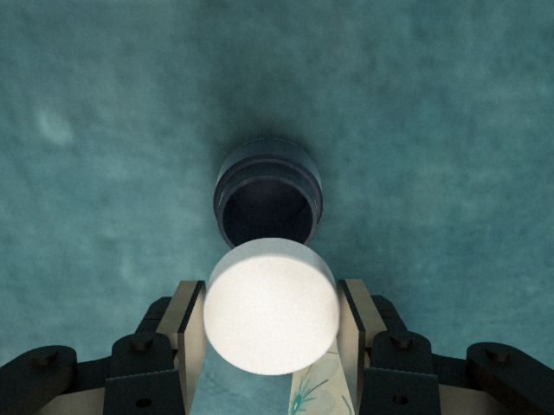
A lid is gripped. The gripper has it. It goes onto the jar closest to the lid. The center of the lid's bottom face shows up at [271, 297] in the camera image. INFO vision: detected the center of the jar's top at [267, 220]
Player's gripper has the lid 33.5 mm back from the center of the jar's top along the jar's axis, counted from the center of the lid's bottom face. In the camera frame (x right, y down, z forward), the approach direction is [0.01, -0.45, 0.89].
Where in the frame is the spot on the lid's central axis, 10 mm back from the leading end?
[271, 314]

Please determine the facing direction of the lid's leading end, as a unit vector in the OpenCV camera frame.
[-0.01, -0.33, 0.94]

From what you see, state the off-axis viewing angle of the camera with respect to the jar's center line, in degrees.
28

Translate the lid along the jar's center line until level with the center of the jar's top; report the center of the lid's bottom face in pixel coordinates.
[273, 241]

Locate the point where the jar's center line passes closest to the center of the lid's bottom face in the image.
[264, 273]

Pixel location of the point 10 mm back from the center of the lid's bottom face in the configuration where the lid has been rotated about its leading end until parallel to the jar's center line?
[271, 318]

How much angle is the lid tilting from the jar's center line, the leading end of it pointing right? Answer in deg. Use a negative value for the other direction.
-1

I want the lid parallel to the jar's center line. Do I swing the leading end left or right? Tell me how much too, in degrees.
1° right

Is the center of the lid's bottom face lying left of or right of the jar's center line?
right

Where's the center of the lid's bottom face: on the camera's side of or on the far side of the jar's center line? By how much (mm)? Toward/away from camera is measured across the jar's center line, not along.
8.7 mm to the far side

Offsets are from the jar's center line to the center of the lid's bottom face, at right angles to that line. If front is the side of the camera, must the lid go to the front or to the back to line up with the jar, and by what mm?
To the front, 8.7 mm.

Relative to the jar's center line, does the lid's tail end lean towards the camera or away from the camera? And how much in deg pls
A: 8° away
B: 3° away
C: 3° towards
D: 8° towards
D
